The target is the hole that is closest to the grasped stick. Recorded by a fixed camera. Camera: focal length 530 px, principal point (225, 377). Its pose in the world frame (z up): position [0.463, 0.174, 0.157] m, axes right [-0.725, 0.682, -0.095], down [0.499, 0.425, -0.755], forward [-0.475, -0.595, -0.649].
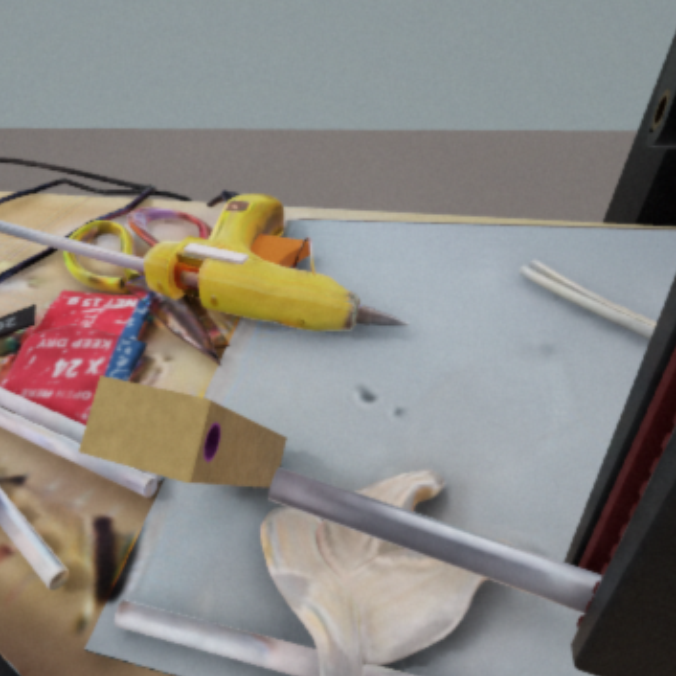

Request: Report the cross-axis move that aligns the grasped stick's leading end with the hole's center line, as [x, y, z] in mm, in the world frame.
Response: [-7.4, -3.3, -1.9]
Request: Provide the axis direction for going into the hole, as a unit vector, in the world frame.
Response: [0.41, -0.91, 0.00]
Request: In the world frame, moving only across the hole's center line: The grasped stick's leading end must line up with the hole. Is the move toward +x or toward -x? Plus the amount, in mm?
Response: -x, 7 mm
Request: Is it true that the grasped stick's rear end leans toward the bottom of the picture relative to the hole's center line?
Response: yes
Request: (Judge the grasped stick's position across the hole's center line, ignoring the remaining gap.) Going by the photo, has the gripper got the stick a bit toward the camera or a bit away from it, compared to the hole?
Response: A bit toward the camera, 6 mm.
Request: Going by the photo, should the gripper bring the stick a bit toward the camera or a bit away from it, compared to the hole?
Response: A bit away from the camera, 6 mm.
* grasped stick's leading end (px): (273, 483)
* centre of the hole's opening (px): (212, 442)
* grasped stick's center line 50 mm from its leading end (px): (541, 576)
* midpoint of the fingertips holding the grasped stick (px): (649, 625)
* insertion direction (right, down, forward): [-0.92, -0.18, 0.35]
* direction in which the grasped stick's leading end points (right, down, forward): [-0.91, -0.26, 0.32]
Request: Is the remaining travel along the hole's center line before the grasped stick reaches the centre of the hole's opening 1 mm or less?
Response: no
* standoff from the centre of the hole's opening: 18 mm
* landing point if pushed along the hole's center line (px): (196, 462)
